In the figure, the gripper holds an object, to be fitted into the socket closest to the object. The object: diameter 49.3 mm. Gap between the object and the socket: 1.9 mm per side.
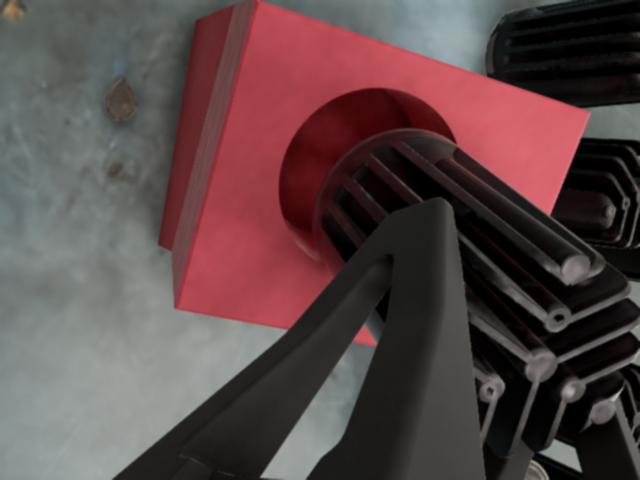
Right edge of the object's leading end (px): (479,209)
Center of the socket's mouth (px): (373,185)
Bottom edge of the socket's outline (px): (370,274)
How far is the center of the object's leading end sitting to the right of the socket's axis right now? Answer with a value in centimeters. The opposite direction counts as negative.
0.6
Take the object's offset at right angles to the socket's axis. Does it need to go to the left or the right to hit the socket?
left
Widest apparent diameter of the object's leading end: 179 px
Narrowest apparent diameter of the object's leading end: 154 px
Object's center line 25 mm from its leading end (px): (432,251)
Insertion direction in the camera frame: [-0.22, -0.31, 0.92]
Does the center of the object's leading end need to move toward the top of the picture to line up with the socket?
Yes
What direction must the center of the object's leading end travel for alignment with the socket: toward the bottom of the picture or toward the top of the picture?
Up
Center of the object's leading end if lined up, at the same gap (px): (377,188)
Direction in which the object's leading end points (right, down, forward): [-0.23, -0.39, 0.89]
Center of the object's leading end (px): (398,215)
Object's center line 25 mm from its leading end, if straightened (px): (432,243)
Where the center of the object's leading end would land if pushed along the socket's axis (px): (393,211)
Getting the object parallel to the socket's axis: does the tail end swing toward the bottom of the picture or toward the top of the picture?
Up
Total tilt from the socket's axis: 5 degrees
